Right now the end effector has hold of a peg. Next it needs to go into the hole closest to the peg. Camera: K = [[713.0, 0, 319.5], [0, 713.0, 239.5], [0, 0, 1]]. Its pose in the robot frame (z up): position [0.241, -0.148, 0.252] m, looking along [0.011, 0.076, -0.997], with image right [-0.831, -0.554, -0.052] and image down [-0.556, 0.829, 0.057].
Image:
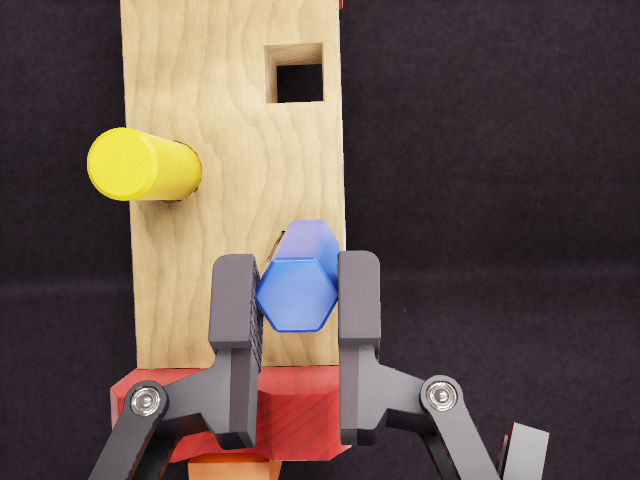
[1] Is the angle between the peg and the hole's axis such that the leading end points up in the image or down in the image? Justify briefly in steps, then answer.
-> Leading end at [308, 247]
50 mm back along its center line: [297, 291]
If it were straight, that would be at [291, 264]
The difference has a component of 27.4 px down in the image
At about 5.06 px/mm, that's 27.4 / 5.06 = 5.4 mm
Its tail end leans asin(5.4 / 50) = 6° that way, so its leading end points up in the image
So: up
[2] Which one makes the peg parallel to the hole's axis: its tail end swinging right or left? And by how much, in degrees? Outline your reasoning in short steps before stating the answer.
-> Leading end at [308, 247]
50 mm back along its center line: [297, 291]
If it were straight, that would be at [291, 264]
The difference has a component of 5.7 px right
At about 5.07 px/mm, that's 5.7 / 5.07 = 1.1 mm
Its tail end leans asin(1.1 / 50) = 1° that way, so its leading end points left
So: left, 1°
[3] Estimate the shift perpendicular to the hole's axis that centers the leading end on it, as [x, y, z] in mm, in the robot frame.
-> [-0.1, 4.4, 0.0]
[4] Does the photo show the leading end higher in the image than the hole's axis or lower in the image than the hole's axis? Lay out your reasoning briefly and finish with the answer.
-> Leading end at [308, 247], hole at [300, 260]
Gap along the axis ≈ 2.2 mm
Pushed straight in, it lands at [309, 246]
Its miss has a component of 13.8 px up in the image
Scale that way ≈ 3.7 px/mm
Offset = 13.8 / 3.7 = 3.7 mm
So: higher
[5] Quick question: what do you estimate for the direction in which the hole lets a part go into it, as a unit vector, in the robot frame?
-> [0.00, 0.00, -1.00]
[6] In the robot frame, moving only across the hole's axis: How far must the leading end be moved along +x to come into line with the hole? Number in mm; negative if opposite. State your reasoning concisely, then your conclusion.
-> Move right ≈ -2.4 mm, along [-0.83, -0.55, 0.00]
Move down in the image ≈ 3.7 mm, along [-0.55, 0.83, 0.00]
x: -2.4 × -0.83 + 3.7 × -0.55 = 0.0 mm
So: 0.0
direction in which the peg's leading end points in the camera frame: [0.03, -0.16, 0.99]
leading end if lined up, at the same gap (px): [299, 261]
